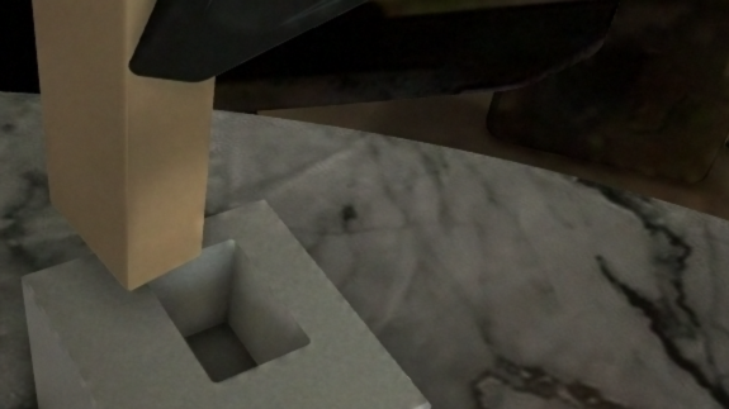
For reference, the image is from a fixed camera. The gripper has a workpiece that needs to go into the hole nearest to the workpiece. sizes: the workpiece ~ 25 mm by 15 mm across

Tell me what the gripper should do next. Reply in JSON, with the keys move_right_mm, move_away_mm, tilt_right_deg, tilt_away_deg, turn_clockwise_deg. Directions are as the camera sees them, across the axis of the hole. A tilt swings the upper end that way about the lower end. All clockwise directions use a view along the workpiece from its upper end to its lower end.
{"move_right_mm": 17.7, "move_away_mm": -6.2, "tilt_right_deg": -1, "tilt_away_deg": 4, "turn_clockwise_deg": 9}
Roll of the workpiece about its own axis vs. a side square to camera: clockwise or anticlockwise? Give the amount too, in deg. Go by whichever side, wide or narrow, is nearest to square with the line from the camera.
anticlockwise, 32°
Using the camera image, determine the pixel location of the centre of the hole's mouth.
(224, 306)
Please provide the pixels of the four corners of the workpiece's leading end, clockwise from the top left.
(48, 201), (123, 170), (203, 256), (128, 294)
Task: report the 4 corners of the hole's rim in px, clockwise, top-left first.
(138, 270), (233, 238), (312, 343), (213, 384)
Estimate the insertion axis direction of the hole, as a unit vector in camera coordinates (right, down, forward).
[-0.18, 0.72, 0.67]
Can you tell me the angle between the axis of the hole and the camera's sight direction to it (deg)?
41°
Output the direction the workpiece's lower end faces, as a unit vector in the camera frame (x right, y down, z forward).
[-0.20, 0.66, 0.72]
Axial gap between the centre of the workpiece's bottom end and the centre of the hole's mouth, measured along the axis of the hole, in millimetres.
13.2 mm
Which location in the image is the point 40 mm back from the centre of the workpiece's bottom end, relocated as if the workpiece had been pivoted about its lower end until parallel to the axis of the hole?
(120, 35)
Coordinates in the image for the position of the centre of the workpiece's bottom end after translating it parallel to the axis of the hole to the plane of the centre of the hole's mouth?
(126, 280)
